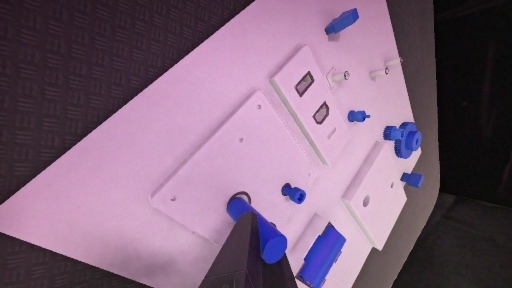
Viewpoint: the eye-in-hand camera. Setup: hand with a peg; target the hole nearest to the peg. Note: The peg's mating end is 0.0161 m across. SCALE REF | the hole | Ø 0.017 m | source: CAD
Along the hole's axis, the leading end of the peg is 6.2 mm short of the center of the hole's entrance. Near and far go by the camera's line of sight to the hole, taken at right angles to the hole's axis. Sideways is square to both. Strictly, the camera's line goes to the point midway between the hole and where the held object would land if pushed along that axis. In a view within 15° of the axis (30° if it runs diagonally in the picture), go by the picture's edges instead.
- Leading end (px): (236, 206)
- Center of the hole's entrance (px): (239, 204)
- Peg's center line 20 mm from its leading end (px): (248, 220)
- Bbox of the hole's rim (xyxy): [229, 194, 248, 214]
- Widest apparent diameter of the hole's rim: 22 px
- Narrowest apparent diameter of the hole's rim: 17 px
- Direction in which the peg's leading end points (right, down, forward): [-0.52, -0.16, 0.84]
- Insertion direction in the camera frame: [-0.51, -0.13, 0.85]
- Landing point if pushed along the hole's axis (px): (232, 203)

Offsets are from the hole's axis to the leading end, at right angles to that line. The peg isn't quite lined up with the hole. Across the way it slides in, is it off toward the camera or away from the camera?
toward

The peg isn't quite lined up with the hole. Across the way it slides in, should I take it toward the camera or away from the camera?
away

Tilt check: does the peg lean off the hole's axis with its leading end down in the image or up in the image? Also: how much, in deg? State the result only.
1° up
